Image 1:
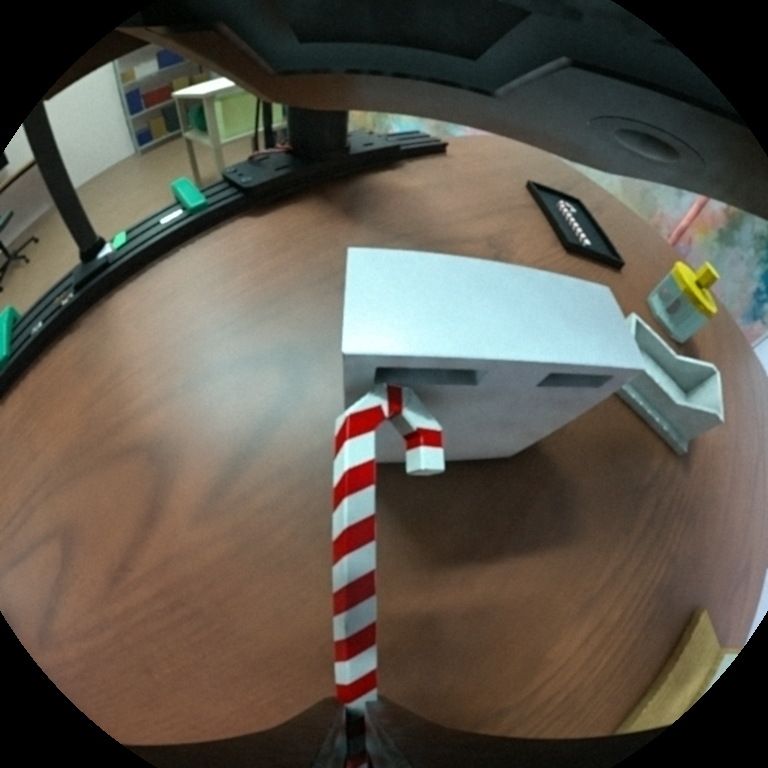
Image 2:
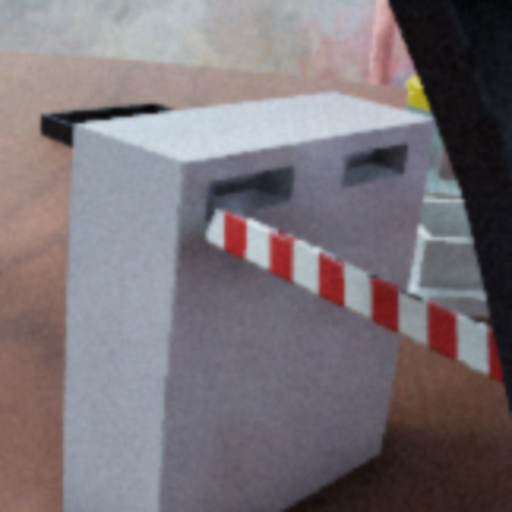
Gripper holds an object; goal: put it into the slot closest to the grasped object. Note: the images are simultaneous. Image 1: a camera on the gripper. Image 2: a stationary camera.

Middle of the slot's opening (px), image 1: (431, 376)
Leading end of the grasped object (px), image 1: (390, 390)
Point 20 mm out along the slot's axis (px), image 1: (440, 464)
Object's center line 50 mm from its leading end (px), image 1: (393, 610)
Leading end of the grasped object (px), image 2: (223, 226)
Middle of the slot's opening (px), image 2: (252, 192)
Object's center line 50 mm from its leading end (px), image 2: (435, 323)
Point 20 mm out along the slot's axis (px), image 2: (330, 220)
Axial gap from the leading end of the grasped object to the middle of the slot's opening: 0.9 mm
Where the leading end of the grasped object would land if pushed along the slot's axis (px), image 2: (219, 224)
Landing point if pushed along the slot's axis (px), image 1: (390, 386)

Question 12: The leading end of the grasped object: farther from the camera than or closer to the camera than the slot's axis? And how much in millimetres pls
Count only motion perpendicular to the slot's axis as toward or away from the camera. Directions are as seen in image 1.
Farther, 3.3 mm

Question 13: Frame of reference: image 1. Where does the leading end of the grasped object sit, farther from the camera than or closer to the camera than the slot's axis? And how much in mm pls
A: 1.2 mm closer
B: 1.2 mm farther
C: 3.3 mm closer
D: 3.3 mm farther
D

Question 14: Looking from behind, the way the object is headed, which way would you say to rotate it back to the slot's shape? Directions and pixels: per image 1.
Counterclockwise.

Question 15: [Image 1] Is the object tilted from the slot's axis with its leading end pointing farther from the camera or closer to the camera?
Closer

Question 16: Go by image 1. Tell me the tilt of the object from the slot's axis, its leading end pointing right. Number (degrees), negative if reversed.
2

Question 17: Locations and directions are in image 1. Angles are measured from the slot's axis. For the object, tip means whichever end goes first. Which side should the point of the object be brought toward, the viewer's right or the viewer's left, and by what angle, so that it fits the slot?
The viewer's left, 2°

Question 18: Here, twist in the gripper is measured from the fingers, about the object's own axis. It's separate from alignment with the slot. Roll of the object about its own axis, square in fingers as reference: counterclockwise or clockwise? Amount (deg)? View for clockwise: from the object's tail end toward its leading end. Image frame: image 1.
Clockwise, 24°
